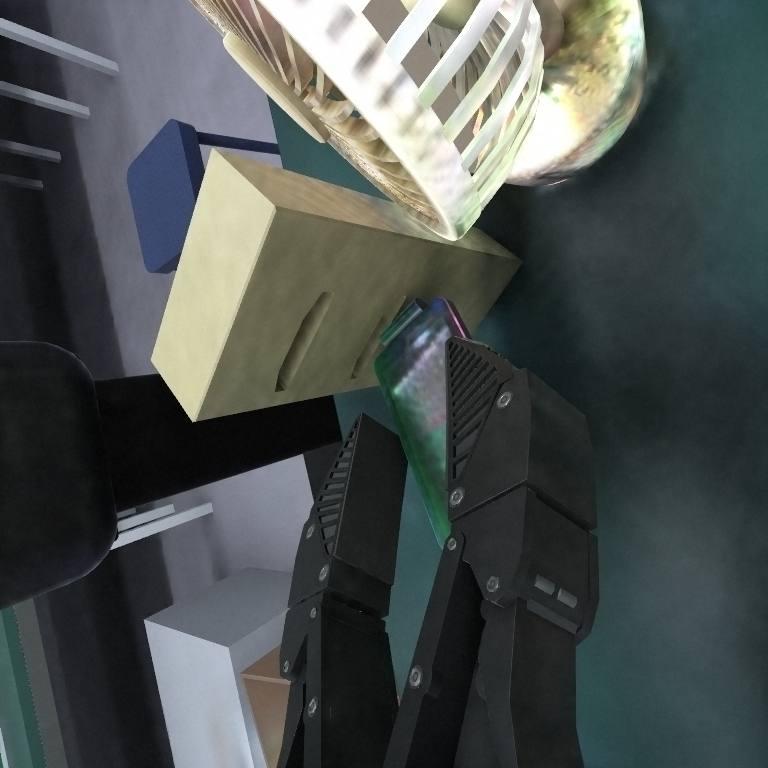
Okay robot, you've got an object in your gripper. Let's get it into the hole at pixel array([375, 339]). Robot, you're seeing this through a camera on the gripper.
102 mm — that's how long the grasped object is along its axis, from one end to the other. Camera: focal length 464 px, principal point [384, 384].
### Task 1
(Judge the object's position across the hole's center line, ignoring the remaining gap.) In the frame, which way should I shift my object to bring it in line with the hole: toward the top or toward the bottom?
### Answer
bottom
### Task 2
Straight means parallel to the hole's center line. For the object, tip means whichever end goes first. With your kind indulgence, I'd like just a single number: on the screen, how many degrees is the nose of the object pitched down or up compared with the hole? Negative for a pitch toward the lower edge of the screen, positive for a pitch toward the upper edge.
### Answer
+19°
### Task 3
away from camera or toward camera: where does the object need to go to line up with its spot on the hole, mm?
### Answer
away from camera, 8 mm
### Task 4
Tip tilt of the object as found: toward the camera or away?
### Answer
As found, the tip is tilted 12° away from the camera.
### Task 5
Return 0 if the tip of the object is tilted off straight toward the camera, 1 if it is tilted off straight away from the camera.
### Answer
1
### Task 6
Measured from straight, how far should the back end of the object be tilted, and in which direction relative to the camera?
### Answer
12°, away from the camera
